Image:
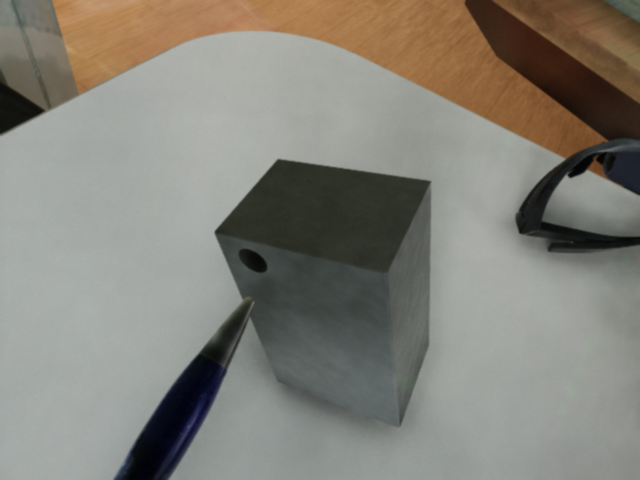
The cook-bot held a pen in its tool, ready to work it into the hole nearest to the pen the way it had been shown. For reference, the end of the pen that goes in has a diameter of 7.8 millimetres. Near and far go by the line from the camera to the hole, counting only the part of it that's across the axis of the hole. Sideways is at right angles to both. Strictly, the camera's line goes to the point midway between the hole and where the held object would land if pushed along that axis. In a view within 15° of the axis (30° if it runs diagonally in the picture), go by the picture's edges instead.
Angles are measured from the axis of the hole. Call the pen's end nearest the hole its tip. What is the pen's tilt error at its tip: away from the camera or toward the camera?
The tip is off by 13° toward the camera.
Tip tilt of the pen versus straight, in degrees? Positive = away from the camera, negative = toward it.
-13°
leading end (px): (251, 298)
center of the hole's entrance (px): (252, 260)
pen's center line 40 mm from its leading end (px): (162, 444)
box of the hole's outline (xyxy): [238, 248, 267, 272]
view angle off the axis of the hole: 59°
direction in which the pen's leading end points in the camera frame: [0.45, -0.79, 0.42]
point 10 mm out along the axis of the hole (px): (233, 286)
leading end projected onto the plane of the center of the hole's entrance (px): (270, 271)
